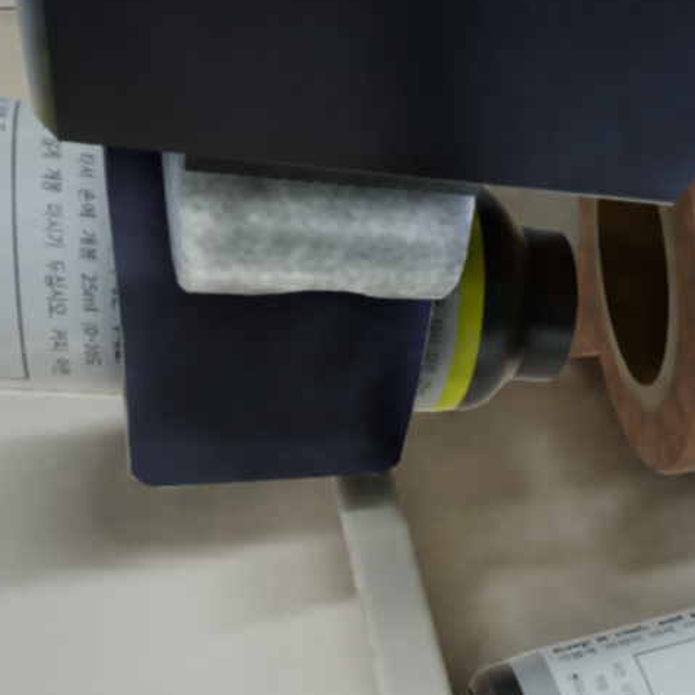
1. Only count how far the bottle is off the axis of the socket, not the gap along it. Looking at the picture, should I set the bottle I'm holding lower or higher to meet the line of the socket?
higher
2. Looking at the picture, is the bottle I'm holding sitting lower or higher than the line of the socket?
lower
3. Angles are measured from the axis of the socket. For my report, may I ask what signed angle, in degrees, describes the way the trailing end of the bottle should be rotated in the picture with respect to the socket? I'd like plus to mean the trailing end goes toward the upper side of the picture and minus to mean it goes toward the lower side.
-11°
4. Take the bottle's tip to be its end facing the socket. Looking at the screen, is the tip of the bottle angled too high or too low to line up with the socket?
Too low
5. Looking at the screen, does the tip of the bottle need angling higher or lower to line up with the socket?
Higher
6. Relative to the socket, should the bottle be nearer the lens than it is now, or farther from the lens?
Nearer
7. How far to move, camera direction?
4 mm toward the camera.
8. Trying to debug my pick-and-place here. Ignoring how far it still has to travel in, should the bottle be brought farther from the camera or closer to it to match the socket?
Closer
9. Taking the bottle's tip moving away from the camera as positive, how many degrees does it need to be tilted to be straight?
-10°
